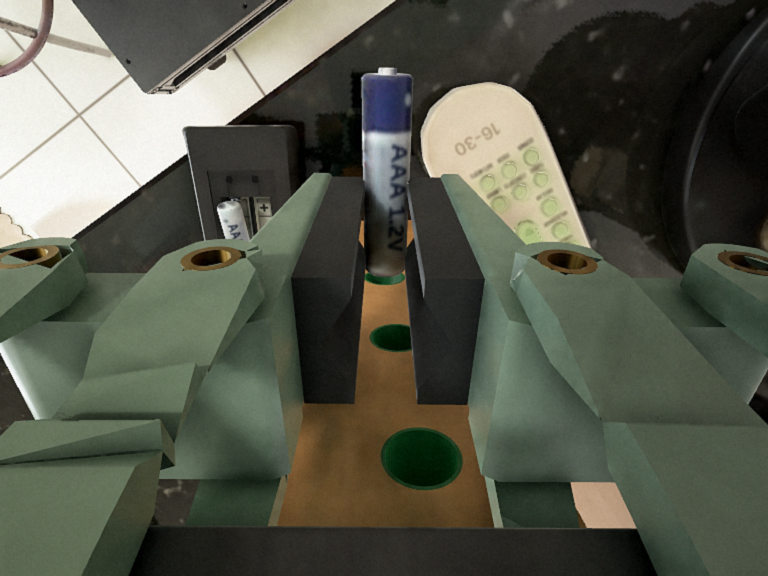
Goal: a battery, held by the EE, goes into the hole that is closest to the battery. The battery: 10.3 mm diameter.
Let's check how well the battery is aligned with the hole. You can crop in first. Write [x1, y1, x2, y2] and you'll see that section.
[210, 70, 570, 430]
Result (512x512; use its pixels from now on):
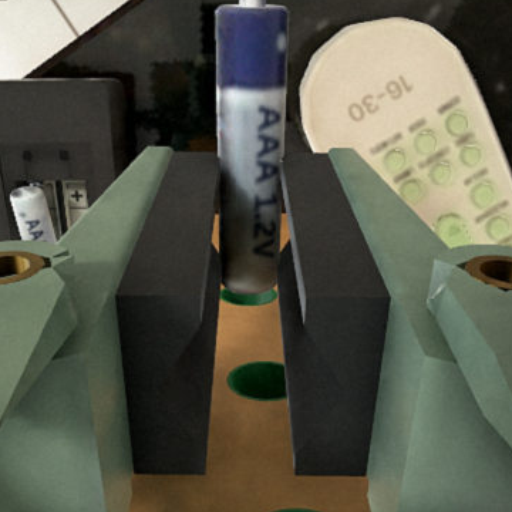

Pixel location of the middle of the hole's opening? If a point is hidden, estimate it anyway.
x=265, y=380

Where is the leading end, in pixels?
x=249, y=283

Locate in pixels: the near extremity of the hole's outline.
x=266, y=399

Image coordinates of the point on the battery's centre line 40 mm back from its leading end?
x=252, y=32

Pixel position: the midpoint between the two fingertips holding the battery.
x=249, y=220

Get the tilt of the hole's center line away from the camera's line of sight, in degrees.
59 degrees

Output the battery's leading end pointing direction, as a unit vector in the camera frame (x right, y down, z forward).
[-0.01, 0.87, 0.49]

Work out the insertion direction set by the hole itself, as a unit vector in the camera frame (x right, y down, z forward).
[-0.01, 0.91, 0.41]

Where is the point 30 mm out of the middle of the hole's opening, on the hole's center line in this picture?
x=269, y=224

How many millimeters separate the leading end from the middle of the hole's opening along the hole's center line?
19.1 mm

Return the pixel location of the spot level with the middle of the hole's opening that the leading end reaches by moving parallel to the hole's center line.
x=248, y=378

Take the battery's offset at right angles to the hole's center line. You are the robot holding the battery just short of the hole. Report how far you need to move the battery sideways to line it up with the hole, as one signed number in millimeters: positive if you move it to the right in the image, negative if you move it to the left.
+3.3 mm

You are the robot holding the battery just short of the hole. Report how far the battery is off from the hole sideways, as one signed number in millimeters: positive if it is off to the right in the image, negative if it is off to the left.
-3.3 mm

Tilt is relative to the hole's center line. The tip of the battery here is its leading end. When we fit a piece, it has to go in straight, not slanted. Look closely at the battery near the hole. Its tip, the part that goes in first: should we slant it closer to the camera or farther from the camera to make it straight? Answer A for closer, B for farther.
A

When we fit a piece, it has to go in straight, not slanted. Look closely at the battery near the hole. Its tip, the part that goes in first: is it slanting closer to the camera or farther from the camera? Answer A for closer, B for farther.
B

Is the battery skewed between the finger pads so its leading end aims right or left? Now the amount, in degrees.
0 degrees

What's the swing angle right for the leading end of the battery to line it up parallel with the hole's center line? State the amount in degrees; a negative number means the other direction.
0
